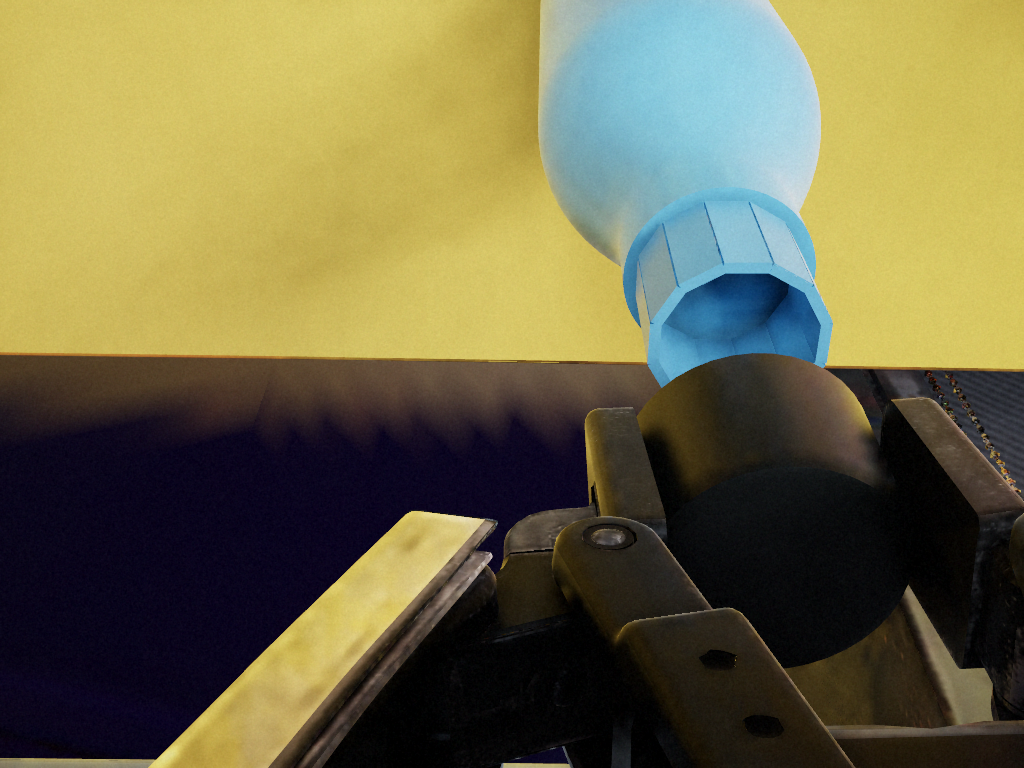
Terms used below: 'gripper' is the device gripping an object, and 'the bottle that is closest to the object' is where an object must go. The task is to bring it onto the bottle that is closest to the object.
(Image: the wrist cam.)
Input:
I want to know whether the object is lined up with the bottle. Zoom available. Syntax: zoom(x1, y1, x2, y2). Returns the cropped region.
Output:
zoom(390, 140, 940, 690)
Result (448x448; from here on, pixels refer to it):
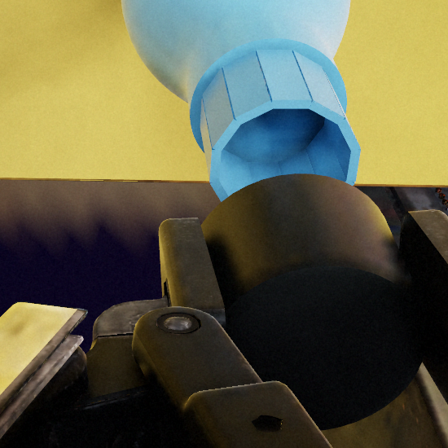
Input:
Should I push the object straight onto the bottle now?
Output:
Not yet. Move the object 0.004 m to the right and 0.002 m nearer to the camera. Then slide it straight on.
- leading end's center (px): [289, 258]
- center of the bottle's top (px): [284, 166]
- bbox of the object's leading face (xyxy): [189, 173, 390, 334]
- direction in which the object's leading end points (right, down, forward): [0.00, -0.53, 0.85]
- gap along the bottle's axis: 0.029 m
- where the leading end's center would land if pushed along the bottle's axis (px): [267, 178]
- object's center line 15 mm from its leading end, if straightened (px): [303, 309]
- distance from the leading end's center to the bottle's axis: 0.004 m
